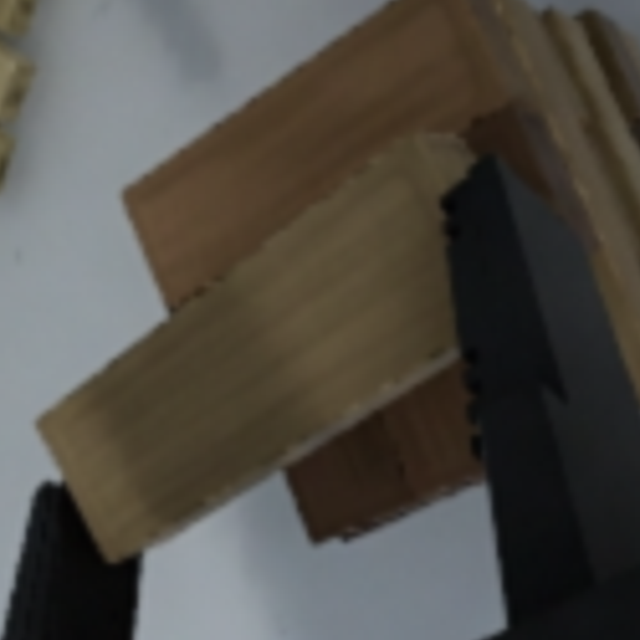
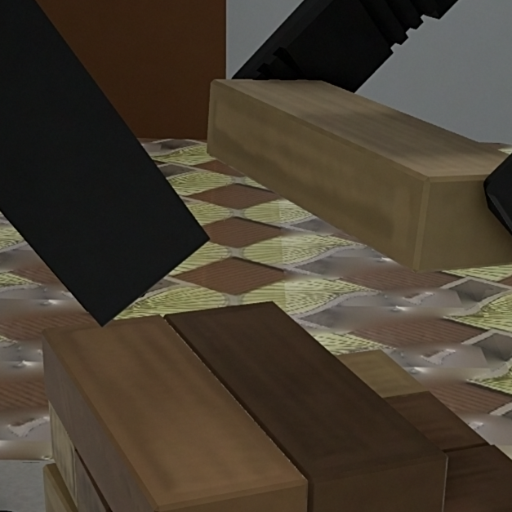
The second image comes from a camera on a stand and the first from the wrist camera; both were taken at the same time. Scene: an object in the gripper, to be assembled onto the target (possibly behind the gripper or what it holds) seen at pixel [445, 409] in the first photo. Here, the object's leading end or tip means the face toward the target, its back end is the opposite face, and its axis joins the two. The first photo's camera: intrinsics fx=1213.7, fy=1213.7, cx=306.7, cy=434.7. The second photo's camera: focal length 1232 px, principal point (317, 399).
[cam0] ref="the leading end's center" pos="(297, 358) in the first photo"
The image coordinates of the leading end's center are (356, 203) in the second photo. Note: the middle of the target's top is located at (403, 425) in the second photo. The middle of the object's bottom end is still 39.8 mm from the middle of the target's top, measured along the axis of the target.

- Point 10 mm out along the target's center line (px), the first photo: (417, 415)
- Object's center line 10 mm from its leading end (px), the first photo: (256, 368)
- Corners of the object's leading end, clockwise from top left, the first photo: (93, 407), (460, 132), (557, 297), (165, 542)
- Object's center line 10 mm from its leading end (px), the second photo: (363, 140)
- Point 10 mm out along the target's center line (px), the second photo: (407, 372)
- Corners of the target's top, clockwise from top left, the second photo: (317, 408), (431, 390), (494, 442), (372, 464)
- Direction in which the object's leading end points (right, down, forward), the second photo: [-0.10, 0.91, 0.40]
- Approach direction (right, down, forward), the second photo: [-0.03, 0.90, 0.42]
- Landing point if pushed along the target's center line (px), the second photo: (345, 428)
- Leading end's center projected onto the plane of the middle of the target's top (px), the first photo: (432, 344)
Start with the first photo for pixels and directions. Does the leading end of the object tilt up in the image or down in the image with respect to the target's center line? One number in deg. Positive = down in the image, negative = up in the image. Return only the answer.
-4
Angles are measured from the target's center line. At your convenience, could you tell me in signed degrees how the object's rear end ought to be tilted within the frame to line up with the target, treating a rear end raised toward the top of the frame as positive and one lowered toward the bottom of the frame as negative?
+4°
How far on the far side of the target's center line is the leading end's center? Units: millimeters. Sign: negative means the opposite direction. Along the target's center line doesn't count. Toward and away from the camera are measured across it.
+0.5
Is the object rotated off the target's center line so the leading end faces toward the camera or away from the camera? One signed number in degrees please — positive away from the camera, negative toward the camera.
+1
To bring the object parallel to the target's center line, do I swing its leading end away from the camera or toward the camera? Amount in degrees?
Toward, 1 deg
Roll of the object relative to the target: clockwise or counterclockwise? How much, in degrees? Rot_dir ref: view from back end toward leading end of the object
Counterclockwise, 6 deg
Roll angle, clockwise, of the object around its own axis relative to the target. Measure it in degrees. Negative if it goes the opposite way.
-6
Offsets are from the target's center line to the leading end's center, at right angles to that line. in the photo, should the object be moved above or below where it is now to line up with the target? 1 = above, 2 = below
2
